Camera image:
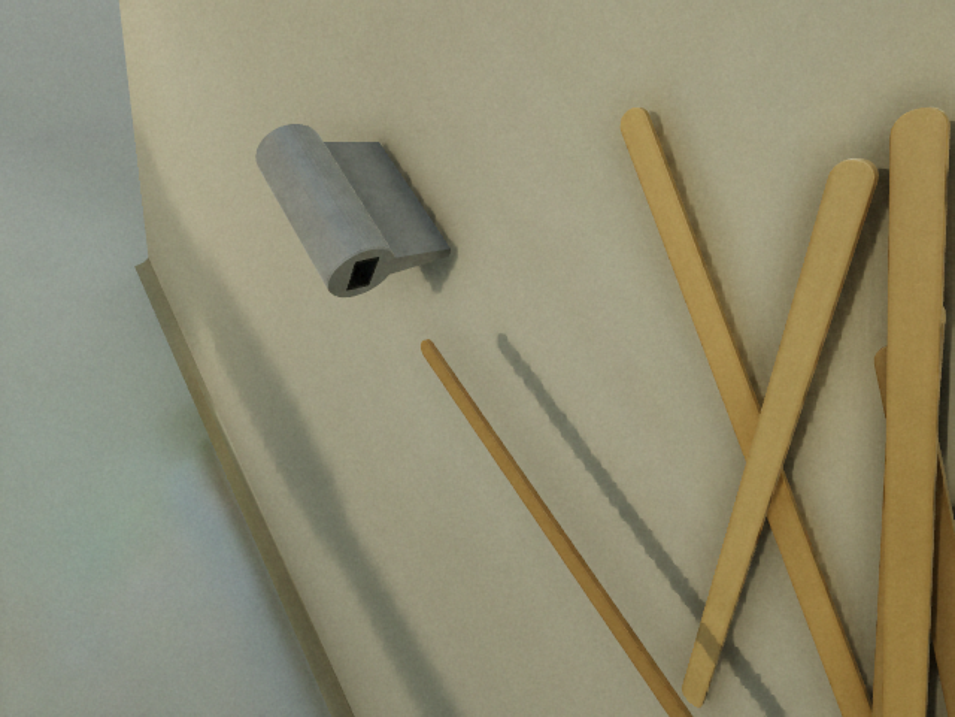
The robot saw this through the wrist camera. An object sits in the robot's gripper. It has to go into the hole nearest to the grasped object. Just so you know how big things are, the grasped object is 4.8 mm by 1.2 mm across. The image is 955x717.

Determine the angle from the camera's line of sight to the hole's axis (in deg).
60 degrees
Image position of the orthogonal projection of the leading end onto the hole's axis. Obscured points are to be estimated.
[409, 351]
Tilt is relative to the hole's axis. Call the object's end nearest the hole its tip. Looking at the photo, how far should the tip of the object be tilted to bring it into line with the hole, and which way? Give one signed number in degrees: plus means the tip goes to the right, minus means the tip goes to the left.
3°
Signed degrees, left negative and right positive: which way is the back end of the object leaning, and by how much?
+3°
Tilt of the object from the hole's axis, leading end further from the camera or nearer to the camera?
Further
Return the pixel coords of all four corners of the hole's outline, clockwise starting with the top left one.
[356, 263], [376, 259], [367, 283], [348, 288]
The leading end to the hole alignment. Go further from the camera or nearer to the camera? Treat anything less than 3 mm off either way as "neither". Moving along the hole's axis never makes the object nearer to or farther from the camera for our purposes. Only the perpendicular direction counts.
neither
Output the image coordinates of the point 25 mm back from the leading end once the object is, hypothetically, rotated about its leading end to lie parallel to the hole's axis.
[483, 440]
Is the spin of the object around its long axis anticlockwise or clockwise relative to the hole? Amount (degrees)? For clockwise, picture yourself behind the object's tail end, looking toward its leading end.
Can't tell exactly from this view: probably between 14 degrees clockwise and 18 degrees anticlockwise. A closer look or another angle would help.
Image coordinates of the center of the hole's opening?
[362, 274]
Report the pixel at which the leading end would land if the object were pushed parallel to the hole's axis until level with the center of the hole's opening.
[375, 264]
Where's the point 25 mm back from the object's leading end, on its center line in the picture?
[487, 435]
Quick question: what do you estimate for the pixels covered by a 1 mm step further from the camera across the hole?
2.2
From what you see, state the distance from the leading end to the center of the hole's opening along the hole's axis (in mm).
22.1 mm
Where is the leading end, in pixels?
[423, 342]
